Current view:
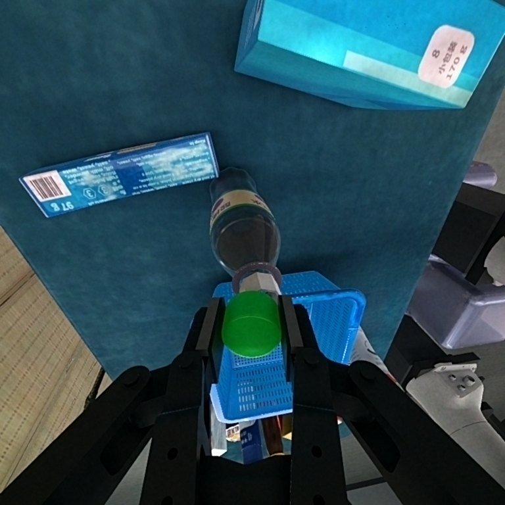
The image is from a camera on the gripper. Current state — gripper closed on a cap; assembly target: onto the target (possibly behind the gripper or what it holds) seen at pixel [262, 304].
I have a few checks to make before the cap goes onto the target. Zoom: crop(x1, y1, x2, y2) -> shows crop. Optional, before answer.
crop(170, 260, 300, 390)
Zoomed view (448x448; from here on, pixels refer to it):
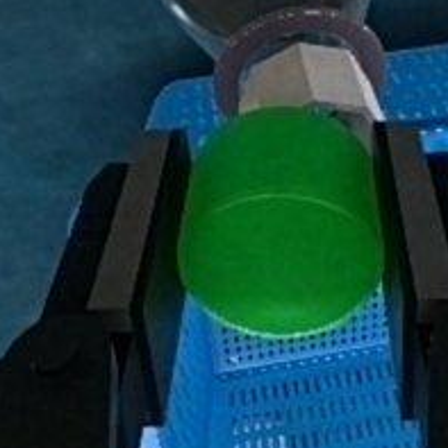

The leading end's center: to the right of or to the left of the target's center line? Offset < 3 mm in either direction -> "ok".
left

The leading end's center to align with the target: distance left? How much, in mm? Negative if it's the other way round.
-7.2

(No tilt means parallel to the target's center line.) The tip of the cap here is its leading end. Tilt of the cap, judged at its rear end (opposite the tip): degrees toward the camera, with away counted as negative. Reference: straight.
9°

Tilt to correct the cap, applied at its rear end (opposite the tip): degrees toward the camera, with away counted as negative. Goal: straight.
-9°

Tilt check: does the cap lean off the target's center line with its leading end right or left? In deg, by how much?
right, 8°

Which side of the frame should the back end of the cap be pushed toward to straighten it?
Right
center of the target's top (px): (320, 154)
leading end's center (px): (283, 182)
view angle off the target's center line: 46°
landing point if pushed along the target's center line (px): (278, 158)
